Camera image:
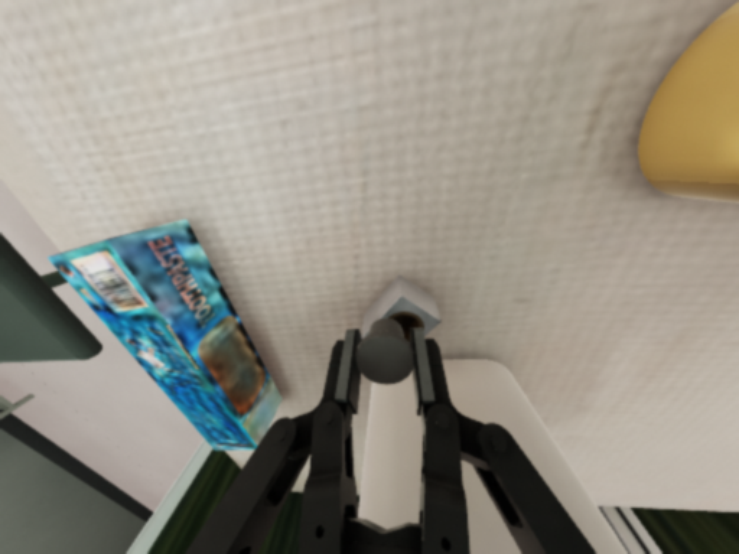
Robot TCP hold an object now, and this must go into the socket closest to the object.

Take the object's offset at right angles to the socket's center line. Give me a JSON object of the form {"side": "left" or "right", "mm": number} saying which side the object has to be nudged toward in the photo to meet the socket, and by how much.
{"side": "right", "mm": 12}
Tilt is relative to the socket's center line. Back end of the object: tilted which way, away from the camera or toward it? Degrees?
Toward the camera, 9°
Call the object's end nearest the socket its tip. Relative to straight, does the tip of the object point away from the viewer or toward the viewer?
away
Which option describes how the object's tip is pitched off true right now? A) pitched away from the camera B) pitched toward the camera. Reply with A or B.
A
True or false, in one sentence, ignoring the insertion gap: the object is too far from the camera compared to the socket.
False, it is not too far from the camera.
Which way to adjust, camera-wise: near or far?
Far.
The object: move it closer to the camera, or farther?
Farther
